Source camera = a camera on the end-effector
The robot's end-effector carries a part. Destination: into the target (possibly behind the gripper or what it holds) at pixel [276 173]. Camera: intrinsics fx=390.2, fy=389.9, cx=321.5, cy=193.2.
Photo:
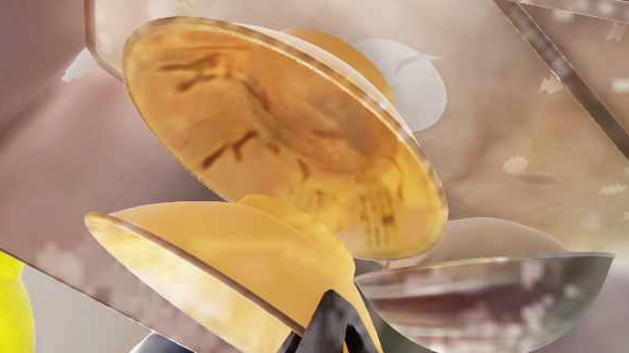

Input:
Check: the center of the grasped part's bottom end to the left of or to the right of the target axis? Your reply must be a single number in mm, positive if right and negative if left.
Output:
29.0
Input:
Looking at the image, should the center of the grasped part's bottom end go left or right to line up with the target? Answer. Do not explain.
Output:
left
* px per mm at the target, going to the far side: 0.7
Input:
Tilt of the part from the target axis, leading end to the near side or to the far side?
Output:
far side
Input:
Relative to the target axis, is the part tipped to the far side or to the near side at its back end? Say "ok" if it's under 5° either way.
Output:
ok
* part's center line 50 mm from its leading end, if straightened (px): x=250, y=321
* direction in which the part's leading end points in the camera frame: [0.49, -0.73, 0.48]
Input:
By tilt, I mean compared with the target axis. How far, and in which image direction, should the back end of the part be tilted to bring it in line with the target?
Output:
5° to the right
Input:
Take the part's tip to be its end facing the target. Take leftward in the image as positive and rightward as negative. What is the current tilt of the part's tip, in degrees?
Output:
-5°
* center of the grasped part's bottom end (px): x=295, y=239
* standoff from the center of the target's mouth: 30.6 mm
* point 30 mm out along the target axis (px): x=251, y=214
